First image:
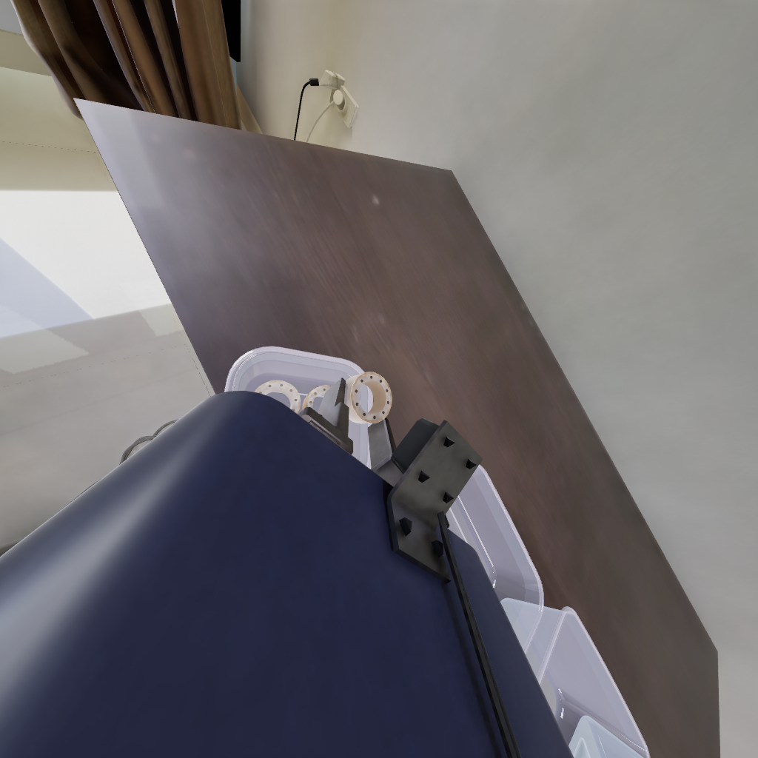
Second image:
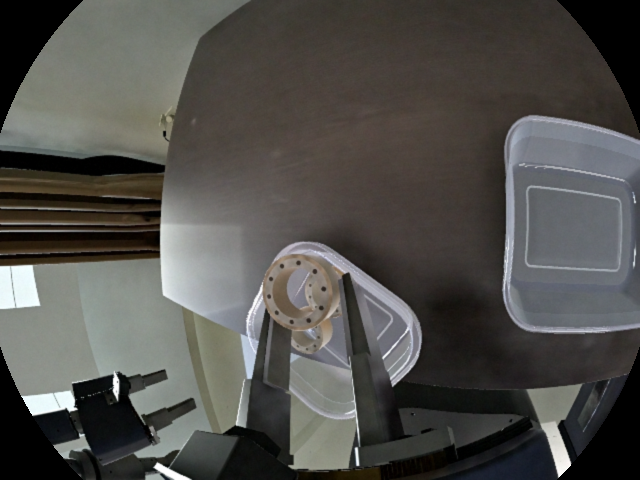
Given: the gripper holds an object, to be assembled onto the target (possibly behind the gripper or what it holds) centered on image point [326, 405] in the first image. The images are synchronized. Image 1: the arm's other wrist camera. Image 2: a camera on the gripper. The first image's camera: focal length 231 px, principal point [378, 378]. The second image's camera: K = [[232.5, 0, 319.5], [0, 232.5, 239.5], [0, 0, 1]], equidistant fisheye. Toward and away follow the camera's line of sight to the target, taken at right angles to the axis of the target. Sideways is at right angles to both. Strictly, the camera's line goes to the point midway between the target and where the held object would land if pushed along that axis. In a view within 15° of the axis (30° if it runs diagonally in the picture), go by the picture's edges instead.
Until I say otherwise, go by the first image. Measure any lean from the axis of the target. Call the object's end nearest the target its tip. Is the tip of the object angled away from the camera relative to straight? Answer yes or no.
no

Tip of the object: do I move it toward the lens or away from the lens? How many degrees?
Away from the lens, 5°

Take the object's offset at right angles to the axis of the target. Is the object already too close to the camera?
No

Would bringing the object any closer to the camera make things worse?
No

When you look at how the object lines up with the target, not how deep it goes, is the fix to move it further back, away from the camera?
No

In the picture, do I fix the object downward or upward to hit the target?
Fix it upward in the picture.

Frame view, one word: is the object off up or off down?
down

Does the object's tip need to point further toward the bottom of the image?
Yes

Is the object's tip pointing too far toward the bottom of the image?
No
